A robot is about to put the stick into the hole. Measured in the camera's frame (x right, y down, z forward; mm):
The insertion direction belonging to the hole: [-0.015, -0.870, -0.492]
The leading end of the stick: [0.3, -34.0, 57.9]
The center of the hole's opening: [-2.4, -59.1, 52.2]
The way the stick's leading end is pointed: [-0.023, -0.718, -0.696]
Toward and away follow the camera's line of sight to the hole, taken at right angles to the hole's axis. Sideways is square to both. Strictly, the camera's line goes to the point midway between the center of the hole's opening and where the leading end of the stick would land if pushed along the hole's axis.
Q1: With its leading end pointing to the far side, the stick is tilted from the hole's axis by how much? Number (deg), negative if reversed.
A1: -15
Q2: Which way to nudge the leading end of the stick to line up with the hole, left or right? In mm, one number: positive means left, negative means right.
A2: +2.3
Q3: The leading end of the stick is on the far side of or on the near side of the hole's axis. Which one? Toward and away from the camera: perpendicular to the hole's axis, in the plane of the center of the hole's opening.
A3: Near side
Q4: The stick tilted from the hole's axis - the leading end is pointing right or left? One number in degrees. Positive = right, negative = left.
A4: -1
